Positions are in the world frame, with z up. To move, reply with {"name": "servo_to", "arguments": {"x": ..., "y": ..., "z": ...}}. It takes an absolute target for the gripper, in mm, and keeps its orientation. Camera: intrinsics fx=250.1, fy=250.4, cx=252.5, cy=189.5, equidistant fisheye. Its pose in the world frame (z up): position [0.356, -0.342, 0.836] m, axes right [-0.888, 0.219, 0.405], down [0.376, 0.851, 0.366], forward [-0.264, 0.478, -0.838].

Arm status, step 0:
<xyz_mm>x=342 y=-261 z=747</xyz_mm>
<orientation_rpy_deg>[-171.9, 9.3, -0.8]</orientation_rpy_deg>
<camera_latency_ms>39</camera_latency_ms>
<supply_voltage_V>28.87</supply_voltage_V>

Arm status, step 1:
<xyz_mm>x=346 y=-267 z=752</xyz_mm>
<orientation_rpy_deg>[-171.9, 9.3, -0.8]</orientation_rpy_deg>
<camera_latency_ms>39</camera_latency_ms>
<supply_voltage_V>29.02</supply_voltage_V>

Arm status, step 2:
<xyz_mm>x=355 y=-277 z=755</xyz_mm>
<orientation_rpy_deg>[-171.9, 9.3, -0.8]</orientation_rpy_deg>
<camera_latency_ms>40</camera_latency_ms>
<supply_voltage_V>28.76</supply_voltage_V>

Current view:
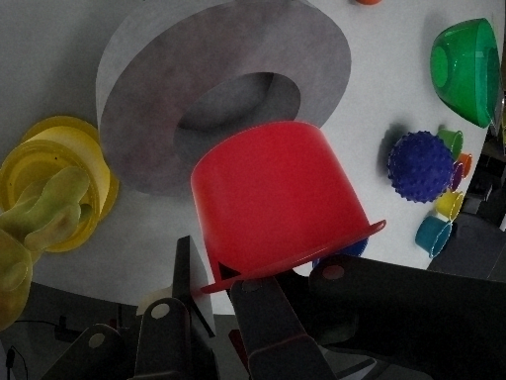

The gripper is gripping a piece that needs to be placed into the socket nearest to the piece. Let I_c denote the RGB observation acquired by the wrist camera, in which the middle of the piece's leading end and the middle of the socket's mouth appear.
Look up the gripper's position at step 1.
x=346 y=-267 z=752
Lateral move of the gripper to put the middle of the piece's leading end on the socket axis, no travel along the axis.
{"name": "servo_to", "arguments": {"x": 355, "y": -277, "z": 755}}
